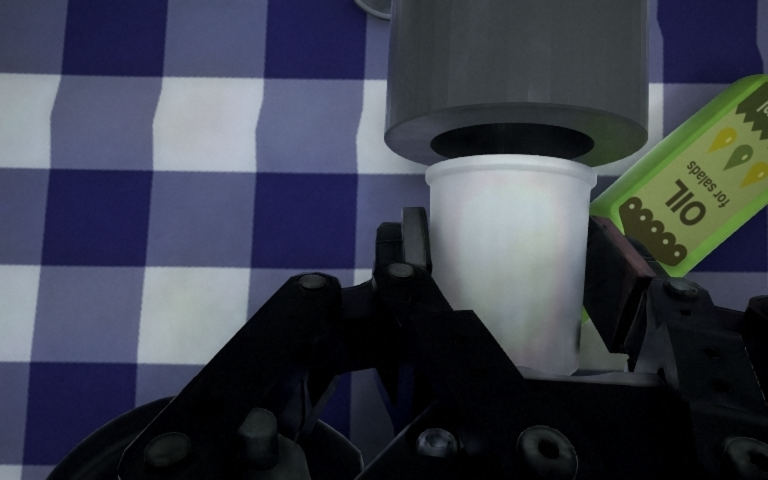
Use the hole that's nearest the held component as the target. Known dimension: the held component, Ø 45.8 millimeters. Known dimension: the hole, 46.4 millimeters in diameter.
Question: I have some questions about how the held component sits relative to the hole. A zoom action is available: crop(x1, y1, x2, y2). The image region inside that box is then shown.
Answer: crop(260, 0, 680, 420)
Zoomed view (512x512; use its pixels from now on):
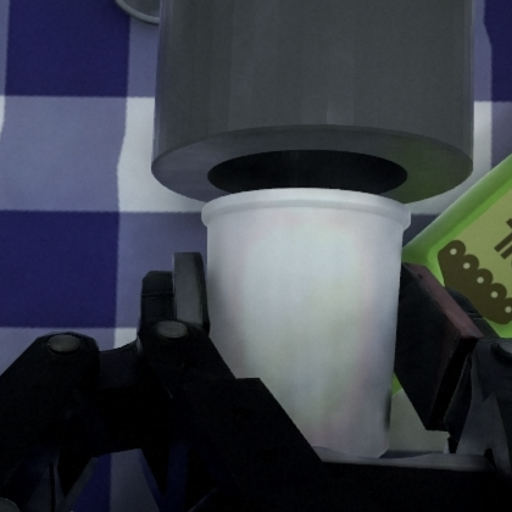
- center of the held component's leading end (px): (303, 213)
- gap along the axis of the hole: 0.010 m
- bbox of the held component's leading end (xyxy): [202, 187, 410, 233]
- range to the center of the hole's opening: 17.5 cm
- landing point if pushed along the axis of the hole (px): (304, 170)
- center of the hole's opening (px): (304, 179)

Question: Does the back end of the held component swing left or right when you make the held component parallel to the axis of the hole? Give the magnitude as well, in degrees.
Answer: 0°

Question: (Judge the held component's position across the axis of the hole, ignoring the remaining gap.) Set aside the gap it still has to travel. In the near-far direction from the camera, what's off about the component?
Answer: It's too near the camera.

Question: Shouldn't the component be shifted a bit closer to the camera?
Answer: No
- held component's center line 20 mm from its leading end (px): (299, 301)
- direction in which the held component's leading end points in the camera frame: [0.06, -0.99, 0.11]
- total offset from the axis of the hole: 0.008 m
